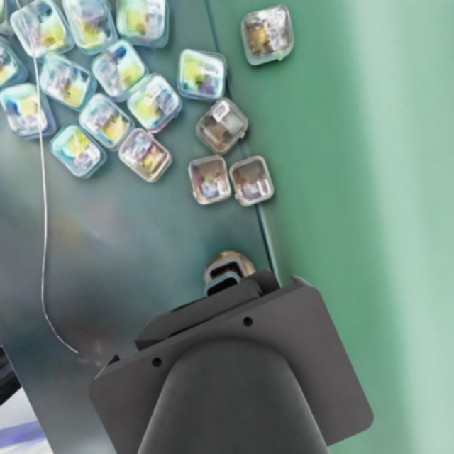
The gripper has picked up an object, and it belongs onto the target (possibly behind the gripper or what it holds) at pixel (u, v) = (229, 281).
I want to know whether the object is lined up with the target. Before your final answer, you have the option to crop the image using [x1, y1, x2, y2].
[180, 220, 290, 330]
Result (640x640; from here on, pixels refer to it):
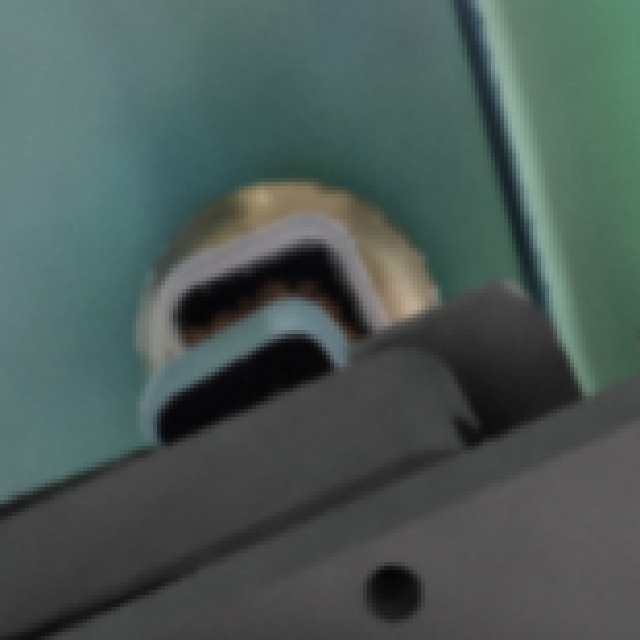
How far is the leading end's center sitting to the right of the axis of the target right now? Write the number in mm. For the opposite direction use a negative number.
-1.9
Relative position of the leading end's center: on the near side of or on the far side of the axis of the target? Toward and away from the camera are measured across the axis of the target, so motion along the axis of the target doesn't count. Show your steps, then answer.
Leading end at [280, 429], target at [288, 360]
Gap along the axis ≈ 1.7 mm
Pushed straight on, it lands at [280, 424]
Its miss has a component of 62.9 px to the far side
Scale that way ≈ 5.33 px/mm
Offset = 62.9 / 5.33 = 11.8 mm
Final answer: Far side
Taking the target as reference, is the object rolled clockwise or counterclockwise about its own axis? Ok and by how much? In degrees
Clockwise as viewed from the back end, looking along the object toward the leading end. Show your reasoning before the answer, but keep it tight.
Across its leading end, its midline runs from [191, 478] to [370, 379]
Matched to the target, that would run from [186, 469] to [375, 388]
So it's rolled about 6° counterclockwise
Final answer: Counterclockwise, 6 degrees
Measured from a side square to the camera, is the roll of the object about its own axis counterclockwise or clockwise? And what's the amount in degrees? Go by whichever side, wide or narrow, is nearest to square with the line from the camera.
Counterclockwise, 26 degrees
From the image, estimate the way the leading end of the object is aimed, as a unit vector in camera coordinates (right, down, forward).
[-0.03, -0.15, 0.99]
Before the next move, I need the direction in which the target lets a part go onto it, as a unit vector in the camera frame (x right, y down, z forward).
[-0.01, -0.13, 0.99]
